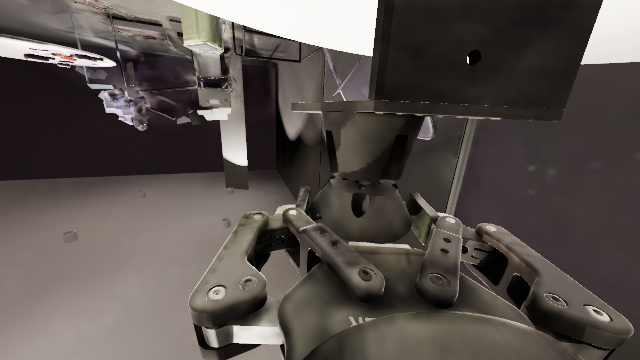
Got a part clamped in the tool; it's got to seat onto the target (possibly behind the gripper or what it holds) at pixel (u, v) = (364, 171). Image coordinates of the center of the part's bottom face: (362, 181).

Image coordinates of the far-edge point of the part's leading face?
(364, 170)

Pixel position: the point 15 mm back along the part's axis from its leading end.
(360, 200)

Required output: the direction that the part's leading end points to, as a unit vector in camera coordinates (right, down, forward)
[0.05, -0.92, -0.38]

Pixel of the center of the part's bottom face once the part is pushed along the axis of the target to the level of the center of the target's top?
(364, 170)

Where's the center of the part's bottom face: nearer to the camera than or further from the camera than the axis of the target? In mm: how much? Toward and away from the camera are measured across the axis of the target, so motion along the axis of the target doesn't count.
Unclear from this view: probably between 4.0 mm nearer and 9.0 mm further. A closer look or another angle would help.

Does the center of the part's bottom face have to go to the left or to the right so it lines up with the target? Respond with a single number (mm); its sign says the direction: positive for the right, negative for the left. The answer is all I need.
0.4

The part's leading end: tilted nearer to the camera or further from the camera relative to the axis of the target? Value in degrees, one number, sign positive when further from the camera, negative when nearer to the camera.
-5

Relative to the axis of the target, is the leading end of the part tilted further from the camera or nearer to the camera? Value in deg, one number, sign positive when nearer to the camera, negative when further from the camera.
5

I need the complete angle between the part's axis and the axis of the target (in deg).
6 degrees

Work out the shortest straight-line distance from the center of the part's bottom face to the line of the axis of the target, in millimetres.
3.4 mm
